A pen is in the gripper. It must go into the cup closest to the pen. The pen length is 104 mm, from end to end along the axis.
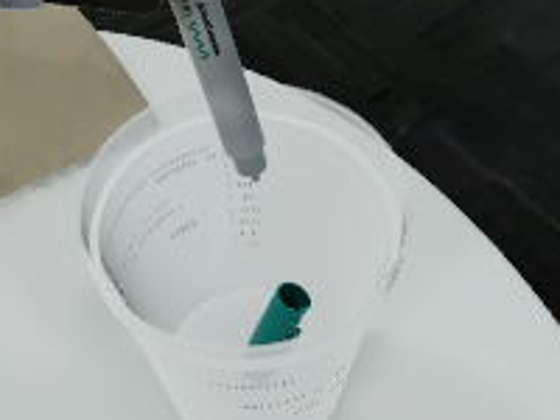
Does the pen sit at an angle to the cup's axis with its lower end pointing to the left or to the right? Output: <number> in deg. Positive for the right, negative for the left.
11
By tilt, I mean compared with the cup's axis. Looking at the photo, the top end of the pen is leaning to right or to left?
left
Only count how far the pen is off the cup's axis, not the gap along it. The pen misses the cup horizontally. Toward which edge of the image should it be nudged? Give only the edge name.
left
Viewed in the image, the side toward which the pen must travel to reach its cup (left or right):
Left
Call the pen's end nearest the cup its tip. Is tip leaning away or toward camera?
toward
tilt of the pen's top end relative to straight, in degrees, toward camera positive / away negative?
-4°
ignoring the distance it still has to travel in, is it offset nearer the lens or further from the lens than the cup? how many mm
further from the lens, 4.8 mm
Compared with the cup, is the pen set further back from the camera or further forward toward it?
Further back
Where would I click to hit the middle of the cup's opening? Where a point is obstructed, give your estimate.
[237, 196]
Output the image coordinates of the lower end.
[256, 180]
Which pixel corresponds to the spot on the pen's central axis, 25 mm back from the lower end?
[235, 119]
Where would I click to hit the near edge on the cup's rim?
[246, 346]
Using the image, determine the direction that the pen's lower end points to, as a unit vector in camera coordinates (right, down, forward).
[0.32, 0.70, 0.64]
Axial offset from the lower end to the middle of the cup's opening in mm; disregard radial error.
0.5 mm
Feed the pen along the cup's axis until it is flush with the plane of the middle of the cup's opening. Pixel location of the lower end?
[256, 181]
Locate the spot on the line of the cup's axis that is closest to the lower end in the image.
[237, 194]
